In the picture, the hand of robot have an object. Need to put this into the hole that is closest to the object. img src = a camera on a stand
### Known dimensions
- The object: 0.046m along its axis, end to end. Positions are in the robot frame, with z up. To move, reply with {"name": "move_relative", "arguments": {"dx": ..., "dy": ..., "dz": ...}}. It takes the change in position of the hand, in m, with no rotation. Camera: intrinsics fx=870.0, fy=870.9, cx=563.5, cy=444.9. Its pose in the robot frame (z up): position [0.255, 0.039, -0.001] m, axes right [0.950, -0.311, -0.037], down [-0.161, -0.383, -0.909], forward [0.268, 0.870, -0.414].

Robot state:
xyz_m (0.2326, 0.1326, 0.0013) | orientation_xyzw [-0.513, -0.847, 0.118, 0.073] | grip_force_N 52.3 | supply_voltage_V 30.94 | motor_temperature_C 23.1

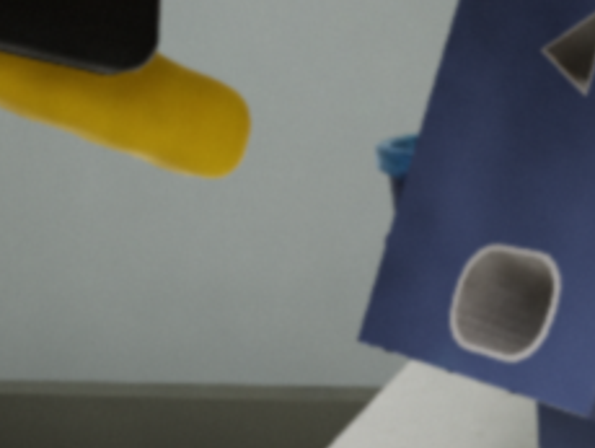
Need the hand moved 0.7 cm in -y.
{"name": "move_relative", "arguments": {"dx": 0.0000, "dy": -0.0070, "dz": 0.0000}}
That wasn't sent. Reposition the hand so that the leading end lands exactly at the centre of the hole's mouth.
{"name": "move_relative", "arguments": {"dx": 0.0292, "dy": 0.0042, "dz": -0.0217}}
